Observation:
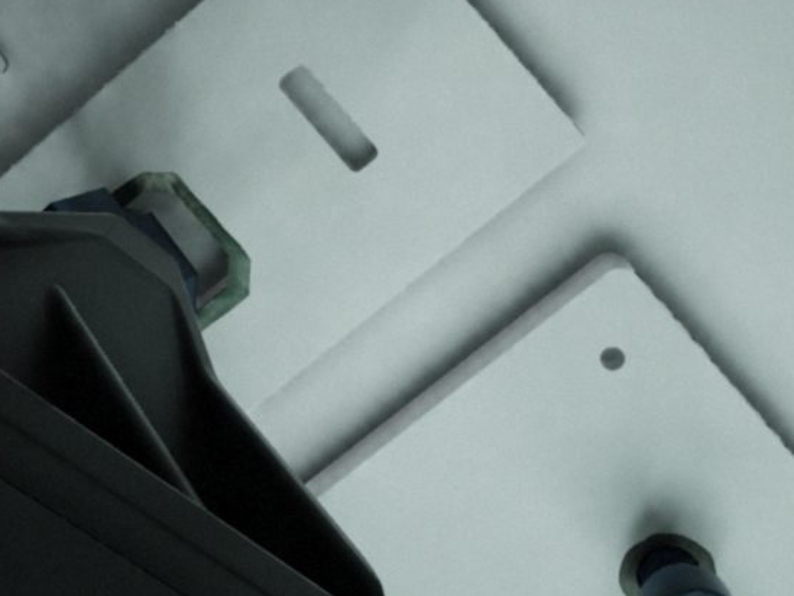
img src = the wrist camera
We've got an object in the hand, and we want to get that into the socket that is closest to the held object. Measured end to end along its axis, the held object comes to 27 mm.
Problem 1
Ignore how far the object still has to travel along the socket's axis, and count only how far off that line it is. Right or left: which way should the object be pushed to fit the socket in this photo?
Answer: It should be pushed to the right.
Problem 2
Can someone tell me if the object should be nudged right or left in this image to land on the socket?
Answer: It should be nudged right.
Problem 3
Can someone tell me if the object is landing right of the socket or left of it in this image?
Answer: It's landing left of it.
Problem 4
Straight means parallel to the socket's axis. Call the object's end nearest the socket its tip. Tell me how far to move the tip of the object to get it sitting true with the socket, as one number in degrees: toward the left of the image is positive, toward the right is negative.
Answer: 15.8°
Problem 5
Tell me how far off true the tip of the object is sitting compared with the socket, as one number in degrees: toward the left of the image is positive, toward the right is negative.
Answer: -15.8°
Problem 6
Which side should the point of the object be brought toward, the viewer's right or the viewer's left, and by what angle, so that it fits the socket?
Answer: The viewer's left, 15.8°
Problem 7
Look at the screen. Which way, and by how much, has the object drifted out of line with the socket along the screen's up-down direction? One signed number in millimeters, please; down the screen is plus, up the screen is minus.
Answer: +1.3 mm
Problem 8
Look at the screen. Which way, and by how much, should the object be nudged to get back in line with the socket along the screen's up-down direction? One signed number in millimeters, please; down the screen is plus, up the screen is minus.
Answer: -1.3 mm
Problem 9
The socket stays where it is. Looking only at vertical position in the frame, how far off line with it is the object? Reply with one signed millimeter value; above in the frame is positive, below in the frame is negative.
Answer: -1.3 mm
